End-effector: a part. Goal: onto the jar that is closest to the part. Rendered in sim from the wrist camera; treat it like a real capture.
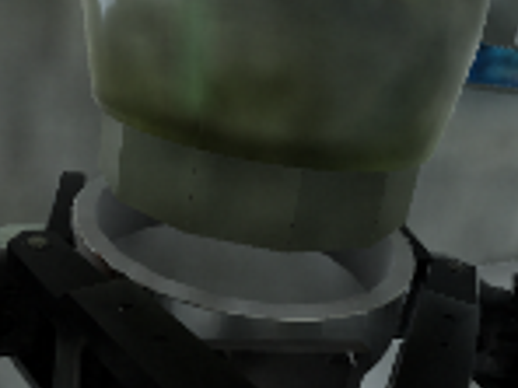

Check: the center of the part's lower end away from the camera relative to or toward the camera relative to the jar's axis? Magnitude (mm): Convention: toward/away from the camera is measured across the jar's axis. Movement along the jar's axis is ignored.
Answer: Unclear from this view: probably between 12.0 mm toward and 2.0 mm toward. A closer look or another angle would help.
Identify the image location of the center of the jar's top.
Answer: (253, 182)
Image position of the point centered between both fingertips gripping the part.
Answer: (217, 205)
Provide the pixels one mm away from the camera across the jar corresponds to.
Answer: 1.5
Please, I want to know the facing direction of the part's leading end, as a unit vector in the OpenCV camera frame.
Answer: [0.10, -0.92, -0.37]
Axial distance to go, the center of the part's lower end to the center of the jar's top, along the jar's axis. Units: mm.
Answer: 6.2 mm
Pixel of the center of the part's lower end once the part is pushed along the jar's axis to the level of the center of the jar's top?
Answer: (252, 193)
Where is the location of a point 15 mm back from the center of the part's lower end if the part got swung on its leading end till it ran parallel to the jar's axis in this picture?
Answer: (236, 280)
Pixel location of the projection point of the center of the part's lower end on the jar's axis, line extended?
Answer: (248, 208)
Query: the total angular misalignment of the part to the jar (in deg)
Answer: 1°
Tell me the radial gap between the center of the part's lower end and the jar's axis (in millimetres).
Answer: 6.3 mm
